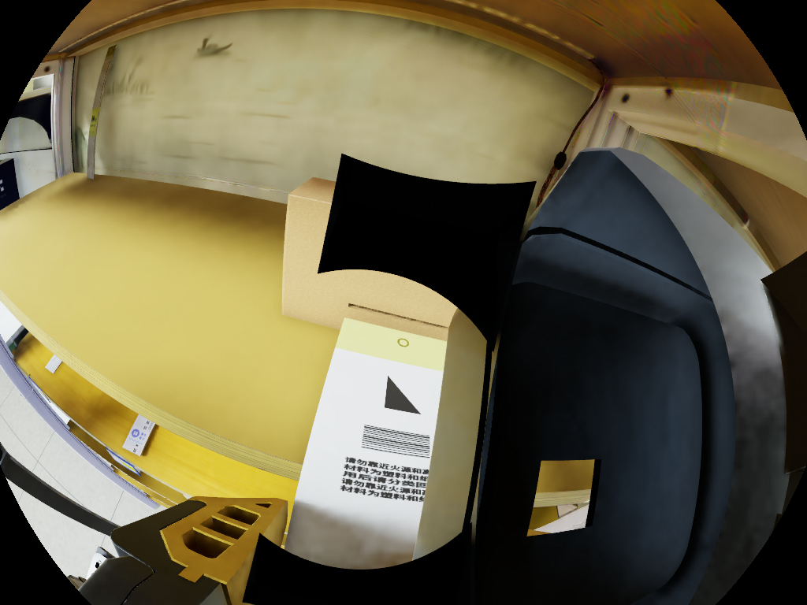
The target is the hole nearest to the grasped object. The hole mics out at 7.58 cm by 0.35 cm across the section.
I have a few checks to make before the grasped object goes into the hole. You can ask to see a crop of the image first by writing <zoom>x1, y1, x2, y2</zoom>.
<zoom>180, 205, 580, 605</zoom>
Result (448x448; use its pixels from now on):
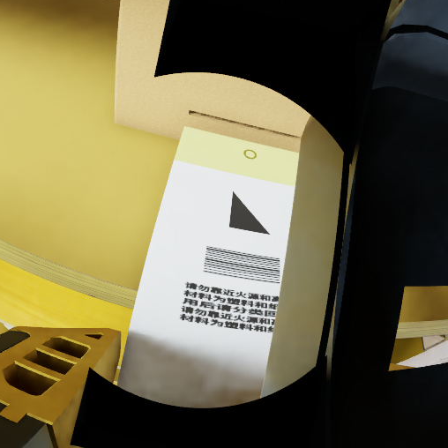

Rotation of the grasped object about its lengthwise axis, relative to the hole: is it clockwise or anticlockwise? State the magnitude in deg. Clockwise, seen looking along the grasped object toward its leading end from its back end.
0°

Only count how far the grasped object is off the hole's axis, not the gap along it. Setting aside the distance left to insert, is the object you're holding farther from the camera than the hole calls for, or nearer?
Nearer

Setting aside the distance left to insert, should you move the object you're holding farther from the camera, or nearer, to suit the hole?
Farther

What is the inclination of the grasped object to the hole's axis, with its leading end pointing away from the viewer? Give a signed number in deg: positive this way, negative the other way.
-1

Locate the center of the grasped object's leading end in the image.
(250, 142)

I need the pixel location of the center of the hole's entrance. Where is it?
(251, 127)

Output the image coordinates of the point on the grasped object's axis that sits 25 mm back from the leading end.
(248, 176)

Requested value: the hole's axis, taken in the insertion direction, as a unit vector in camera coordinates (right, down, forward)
[0.05, -0.58, 0.81]

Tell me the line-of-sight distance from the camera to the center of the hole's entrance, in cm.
19.7 cm

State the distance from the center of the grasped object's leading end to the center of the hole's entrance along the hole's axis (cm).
1.60

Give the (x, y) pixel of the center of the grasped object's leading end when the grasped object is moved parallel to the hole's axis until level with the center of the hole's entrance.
(252, 124)
